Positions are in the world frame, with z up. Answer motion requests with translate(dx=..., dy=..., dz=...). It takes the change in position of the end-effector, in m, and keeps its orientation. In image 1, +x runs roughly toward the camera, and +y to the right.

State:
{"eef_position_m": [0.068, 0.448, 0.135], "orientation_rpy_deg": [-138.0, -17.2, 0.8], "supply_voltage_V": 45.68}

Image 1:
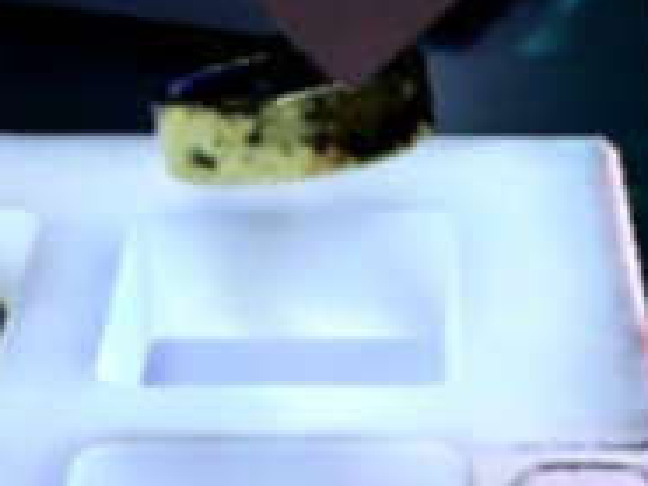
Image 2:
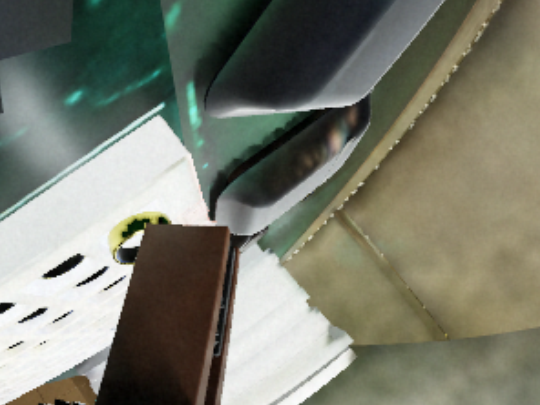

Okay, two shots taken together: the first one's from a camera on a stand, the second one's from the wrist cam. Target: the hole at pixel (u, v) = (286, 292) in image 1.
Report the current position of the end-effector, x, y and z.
[0.068, 0.448, 0.135]

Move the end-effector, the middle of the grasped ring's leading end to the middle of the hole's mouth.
translate(dx=0.014, dy=-0.001, dz=-0.006)

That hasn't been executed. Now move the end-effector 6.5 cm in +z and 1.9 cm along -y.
translate(dx=0.000, dy=-0.019, dz=0.065)
